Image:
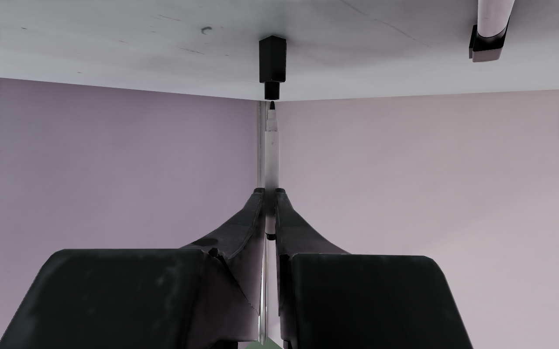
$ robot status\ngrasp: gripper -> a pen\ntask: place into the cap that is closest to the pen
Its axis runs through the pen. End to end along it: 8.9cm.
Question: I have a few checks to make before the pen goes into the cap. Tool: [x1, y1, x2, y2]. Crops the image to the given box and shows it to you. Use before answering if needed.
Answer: [230, 60, 330, 160]
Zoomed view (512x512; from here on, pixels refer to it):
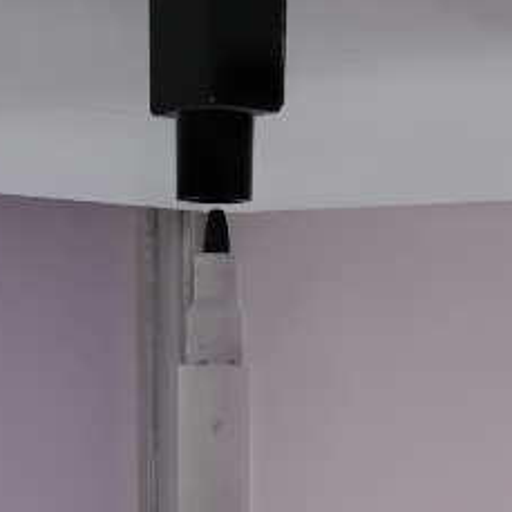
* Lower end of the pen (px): (216, 209)
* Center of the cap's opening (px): (214, 200)
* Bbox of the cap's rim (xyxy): [183, 198, 244, 203]
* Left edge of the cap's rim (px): (183, 200)
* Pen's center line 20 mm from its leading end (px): (215, 379)
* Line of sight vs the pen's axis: 81 degrees
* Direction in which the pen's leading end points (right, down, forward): [0.01, -0.99, -0.16]
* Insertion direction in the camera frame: [0.01, -0.97, -0.24]
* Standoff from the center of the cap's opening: 1.2 mm
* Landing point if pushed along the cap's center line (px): (216, 199)
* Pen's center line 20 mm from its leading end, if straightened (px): (215, 379)
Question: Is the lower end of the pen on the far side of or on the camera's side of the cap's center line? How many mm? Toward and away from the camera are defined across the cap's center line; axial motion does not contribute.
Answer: Hard to tell from this view: probably between 16.0 mm to the camera's side and 1.0 mm to the camera's side. I'd look again from closer, or from another side.
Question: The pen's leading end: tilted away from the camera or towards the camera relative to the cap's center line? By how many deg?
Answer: 5 degrees away
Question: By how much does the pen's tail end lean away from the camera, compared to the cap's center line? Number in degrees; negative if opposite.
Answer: -5
